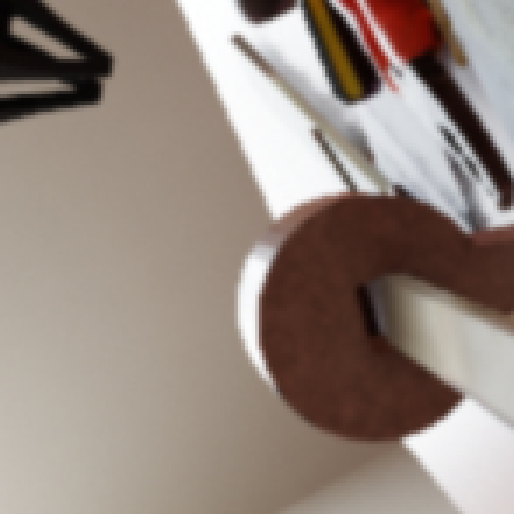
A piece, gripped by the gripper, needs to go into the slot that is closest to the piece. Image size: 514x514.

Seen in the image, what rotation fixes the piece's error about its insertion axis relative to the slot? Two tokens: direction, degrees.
anticlockwise 10
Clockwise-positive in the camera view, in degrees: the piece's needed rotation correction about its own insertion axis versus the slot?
-10°
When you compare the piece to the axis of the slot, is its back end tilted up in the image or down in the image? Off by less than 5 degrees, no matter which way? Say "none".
none
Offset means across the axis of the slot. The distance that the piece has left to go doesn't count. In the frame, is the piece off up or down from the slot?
up
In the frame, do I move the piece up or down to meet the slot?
down
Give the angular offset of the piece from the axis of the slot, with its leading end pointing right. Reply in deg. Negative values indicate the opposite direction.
2
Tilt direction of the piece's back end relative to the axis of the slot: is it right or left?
left
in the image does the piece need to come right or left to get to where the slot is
left
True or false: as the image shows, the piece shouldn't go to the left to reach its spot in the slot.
False
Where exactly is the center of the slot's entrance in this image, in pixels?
(380, 316)
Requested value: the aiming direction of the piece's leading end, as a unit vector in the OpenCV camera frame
[-0.22, 0.06, 0.97]
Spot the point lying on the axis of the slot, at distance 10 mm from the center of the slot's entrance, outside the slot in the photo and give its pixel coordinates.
(389, 321)
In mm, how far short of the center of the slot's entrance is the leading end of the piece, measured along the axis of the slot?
Can't tell exactly from nearly end-on: probably 0 to 17 mm. A side view would help.
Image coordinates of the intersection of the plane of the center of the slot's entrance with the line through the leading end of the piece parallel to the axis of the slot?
(395, 307)
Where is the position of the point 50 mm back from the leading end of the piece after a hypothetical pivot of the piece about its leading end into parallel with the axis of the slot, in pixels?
(450, 330)
